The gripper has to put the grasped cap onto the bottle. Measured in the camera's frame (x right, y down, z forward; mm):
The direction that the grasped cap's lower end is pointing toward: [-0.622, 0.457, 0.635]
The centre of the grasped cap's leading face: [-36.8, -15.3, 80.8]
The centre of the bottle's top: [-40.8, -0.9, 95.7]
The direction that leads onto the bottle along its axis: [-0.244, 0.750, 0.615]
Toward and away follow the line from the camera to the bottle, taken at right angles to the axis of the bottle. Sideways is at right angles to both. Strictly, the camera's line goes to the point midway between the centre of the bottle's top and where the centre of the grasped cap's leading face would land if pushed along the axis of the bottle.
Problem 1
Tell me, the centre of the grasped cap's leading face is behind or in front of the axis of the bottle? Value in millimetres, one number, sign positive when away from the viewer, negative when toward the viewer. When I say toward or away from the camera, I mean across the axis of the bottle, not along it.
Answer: -1.8
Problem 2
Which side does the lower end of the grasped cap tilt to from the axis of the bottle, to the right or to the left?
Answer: Left
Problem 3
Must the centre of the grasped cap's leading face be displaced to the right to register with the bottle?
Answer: Yes
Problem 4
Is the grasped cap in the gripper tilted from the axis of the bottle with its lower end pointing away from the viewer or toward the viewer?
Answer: Away
